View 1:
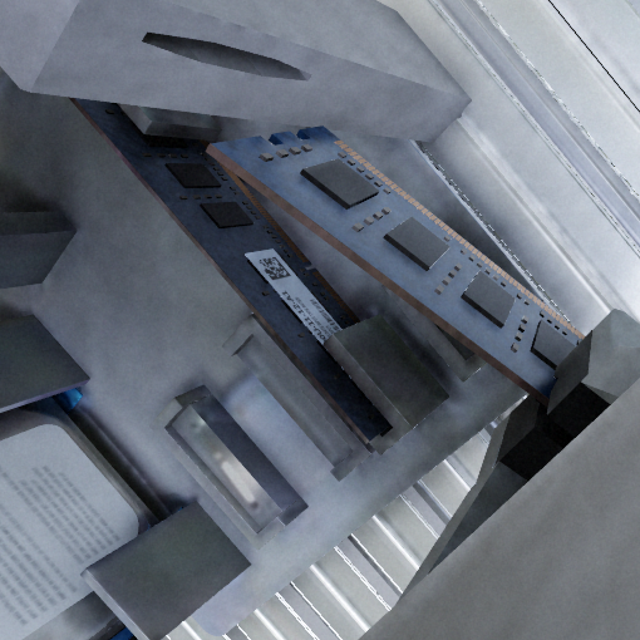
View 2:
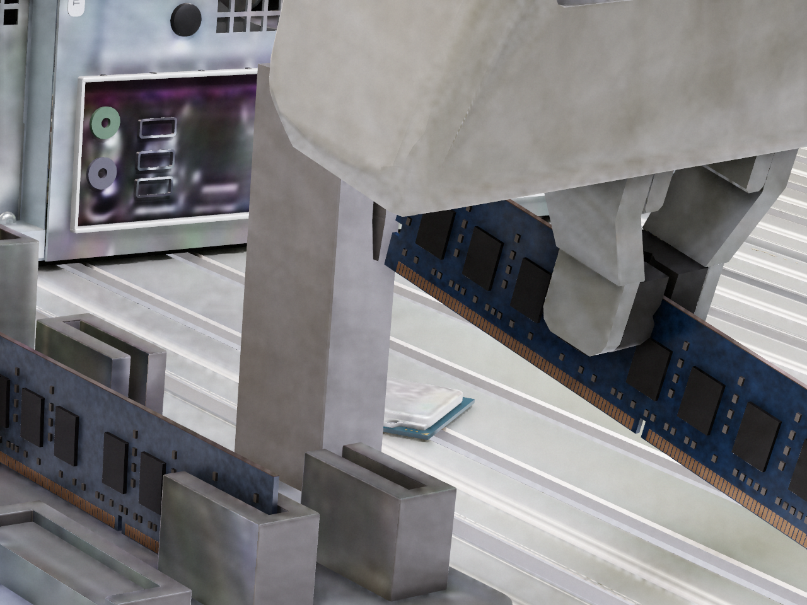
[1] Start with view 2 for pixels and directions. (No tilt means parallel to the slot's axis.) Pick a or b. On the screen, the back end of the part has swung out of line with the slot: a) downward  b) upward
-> a

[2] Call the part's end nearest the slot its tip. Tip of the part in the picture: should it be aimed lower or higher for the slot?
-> lower

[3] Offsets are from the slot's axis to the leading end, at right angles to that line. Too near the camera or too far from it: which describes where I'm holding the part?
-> Too near the camera.

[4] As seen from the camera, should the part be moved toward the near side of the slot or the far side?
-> far

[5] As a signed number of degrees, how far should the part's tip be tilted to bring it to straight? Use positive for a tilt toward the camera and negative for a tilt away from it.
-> -11°

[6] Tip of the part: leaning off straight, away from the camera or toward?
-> Toward

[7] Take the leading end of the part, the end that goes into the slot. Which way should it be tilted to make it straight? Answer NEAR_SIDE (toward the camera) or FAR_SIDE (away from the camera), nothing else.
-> FAR_SIDE
